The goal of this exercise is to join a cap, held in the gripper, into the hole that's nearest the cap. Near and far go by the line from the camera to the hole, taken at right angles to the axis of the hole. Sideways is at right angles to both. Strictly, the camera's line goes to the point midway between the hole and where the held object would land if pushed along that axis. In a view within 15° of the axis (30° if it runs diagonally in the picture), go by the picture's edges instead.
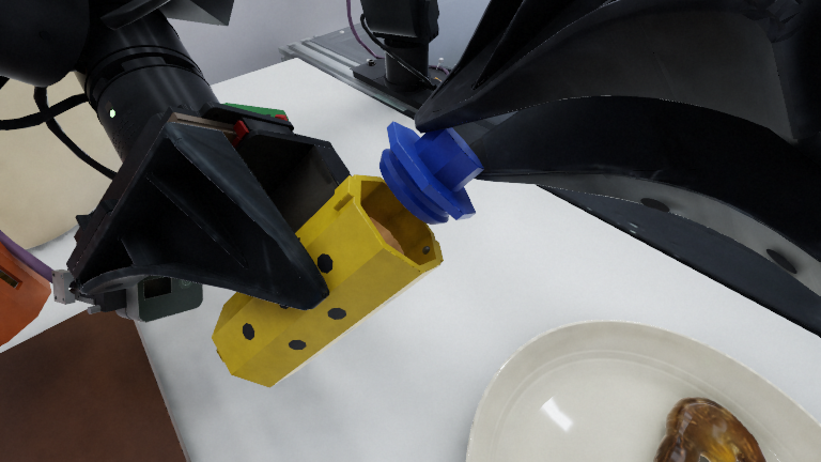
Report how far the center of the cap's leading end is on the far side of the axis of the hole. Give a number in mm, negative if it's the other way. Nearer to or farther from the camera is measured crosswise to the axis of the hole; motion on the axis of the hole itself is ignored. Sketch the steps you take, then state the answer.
Leading end at (409, 192), hole at (399, 220)
Gap along the axis ≈ 6.9 mm
Pushed straight in, it lands at (397, 202)
Its miss has a component of 10.6 px away from the camera
Scale that way ≈ 0.94 px/mm
Offset = 10.6 / 0.94 = 11.3 mm
Final answer: 11.3

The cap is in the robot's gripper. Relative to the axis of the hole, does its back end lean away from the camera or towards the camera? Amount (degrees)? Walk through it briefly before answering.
If it were straight, the cap would be seen about 71° from end-on
It's seen about 73° from end-on
Its back end leans 73 - 71 = 2° away from the camera, so its leading end points towards the camera
Final answer: Away, 2 degrees

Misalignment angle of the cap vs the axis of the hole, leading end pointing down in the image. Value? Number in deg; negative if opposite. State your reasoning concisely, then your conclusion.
Leading end at (409, 192)
20 mm back along its center line: (445, 159)
If it were straight, that would be at (445, 160)
The difference has a component of 0.2 px up in the image
At about 2.54 px/mm, that's 0.2 / 2.54 = 0.1 mm
Its back end leans asin(0.1 / 20) = 0° that way
Final answer: 0

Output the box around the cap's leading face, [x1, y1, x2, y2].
[377, 158, 438, 226]

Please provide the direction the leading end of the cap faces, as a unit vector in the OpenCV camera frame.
[-0.72, 0.60, 0.36]
